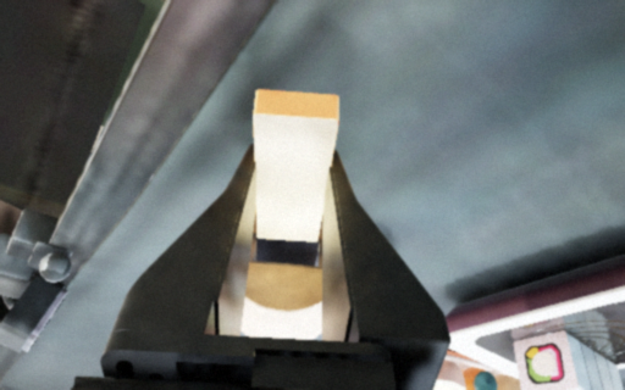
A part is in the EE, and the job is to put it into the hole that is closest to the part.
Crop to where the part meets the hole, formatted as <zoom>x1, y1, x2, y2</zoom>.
<zoom>150, 50, 430, 330</zoom>
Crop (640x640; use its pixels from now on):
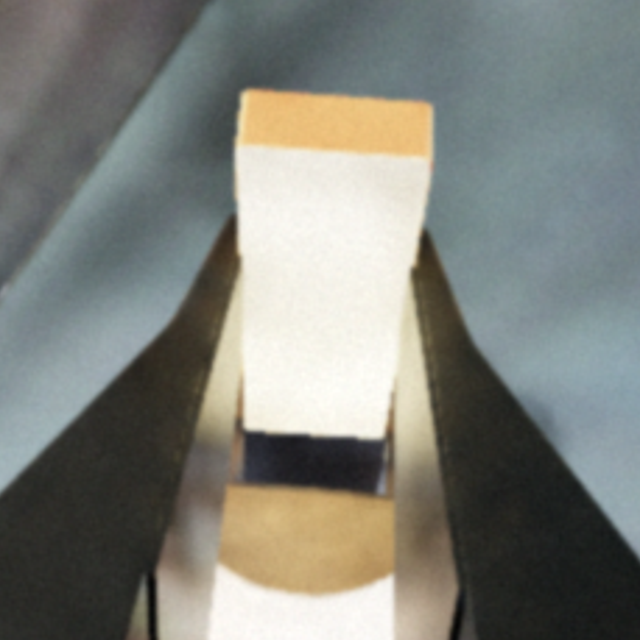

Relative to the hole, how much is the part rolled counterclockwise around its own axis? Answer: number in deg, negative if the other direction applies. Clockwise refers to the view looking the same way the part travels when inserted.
2

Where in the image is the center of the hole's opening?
(313, 458)

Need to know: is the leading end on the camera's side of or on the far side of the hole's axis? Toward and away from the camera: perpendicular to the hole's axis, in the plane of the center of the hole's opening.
Far side

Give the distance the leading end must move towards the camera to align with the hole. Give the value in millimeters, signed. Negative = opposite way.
4.3

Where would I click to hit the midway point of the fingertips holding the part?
(333, 255)

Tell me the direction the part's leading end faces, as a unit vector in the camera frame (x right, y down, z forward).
[-0.07, 0.54, 0.84]

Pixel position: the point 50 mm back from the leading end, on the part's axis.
(327, 243)

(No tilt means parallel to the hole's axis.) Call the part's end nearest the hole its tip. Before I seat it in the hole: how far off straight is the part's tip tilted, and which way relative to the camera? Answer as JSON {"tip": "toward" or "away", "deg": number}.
{"tip": "away", "deg": 2}

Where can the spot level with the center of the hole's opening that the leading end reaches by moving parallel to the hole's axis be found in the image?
(313, 437)

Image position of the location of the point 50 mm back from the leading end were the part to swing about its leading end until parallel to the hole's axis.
(332, 234)

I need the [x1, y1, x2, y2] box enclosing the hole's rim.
[235, 423, 388, 494]

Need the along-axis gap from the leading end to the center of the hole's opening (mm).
9.4 mm

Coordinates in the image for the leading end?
(315, 411)

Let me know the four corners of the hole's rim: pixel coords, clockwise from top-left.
(243, 423), (388, 436), (385, 494), (235, 480)

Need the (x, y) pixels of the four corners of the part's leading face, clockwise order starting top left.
(248, 384), (384, 392), (383, 439), (244, 430)

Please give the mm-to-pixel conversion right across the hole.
5.5
